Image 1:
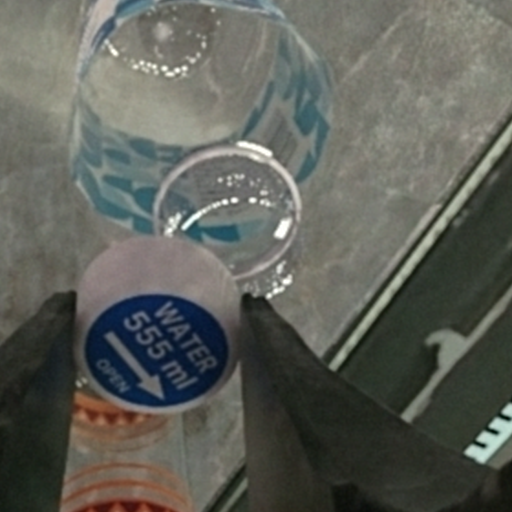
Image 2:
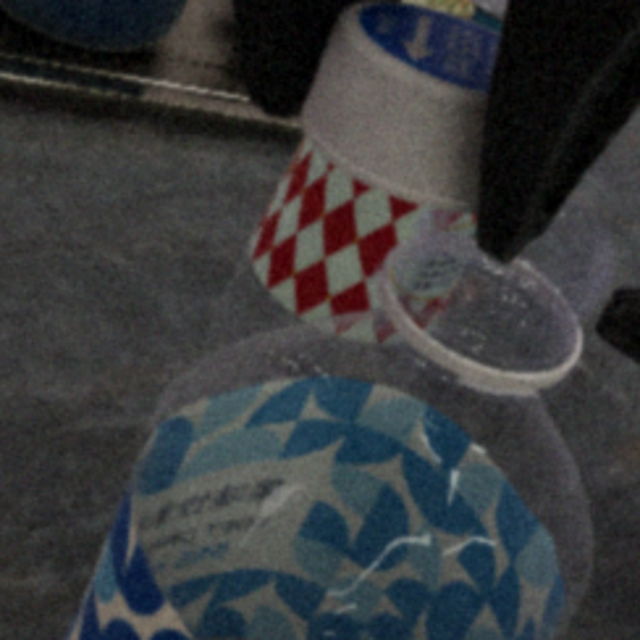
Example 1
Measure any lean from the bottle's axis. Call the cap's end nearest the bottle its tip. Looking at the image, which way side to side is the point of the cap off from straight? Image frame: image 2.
Right

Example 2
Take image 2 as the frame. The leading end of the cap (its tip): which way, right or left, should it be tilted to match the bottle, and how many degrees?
Left, 5°

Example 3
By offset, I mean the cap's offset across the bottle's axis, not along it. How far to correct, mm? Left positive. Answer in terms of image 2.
-17.5 mm

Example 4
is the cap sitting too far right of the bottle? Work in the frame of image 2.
no

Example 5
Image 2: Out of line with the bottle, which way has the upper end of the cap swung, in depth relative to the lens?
Away from the lens

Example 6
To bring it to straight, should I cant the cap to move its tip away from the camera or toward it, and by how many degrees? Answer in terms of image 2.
Tip away from the camera, 2°

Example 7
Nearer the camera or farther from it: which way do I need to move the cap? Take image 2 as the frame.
Farther from it.

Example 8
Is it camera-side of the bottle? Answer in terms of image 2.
Yes.
